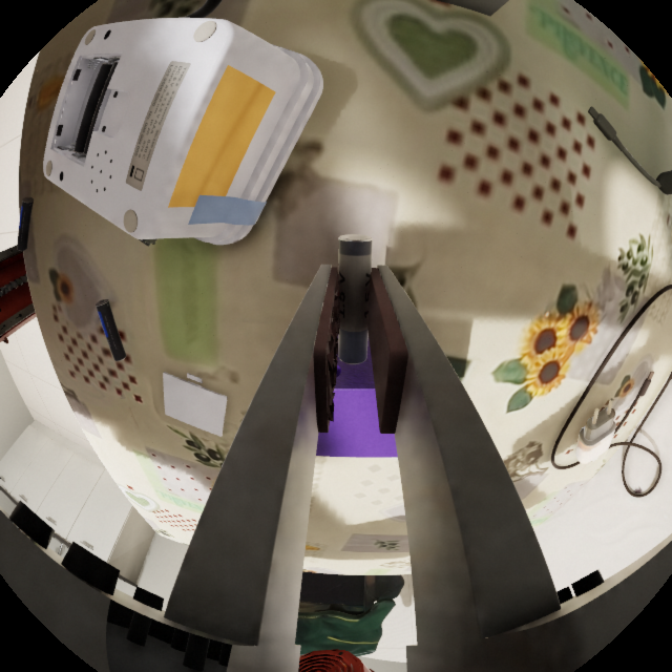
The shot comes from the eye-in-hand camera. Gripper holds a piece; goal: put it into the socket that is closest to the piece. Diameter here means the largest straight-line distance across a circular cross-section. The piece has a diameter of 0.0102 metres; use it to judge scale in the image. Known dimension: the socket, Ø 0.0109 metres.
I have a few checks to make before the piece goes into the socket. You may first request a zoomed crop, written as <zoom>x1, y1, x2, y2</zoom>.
<zoom>270, 250, 440, 420</zoom>
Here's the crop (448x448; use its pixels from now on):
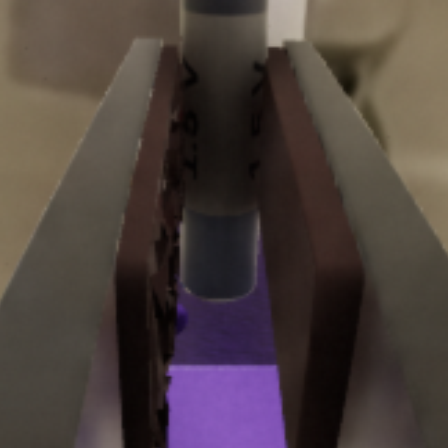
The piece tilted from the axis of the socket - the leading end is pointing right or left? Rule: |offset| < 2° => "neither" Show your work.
Leading end at (218, 290)
30 mm back along its center line: (223, 80)
If it were straight, that would be at (201, 81)
The difference has a component of 22.5 px right
At about 8.3 px/mm, that's 22.5 / 8.3 = 2.7 mm
Its rear end leans asin(2.7 / 30) = 5° that way, so its leading end points left
=> left
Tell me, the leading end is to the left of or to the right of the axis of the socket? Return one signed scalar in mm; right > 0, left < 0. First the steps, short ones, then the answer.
Leading end at (218, 290), socket at (150, 320)
Gap along the axis ≈ 4.4 mm
Pushed straight in, it lands at (220, 316)
Its miss has a component of 70.3 px right
Scale that way ≈ 7.06 px/mm
Offset = 70.3 / 7.06 = 10.0 mm
=> 10.0
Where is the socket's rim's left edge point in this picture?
(111, 324)
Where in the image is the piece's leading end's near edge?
(222, 311)
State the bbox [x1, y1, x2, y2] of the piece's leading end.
[181, 270, 255, 311]
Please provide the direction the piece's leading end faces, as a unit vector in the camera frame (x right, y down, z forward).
[0.00, 0.88, 0.48]
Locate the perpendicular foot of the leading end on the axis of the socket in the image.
(146, 294)
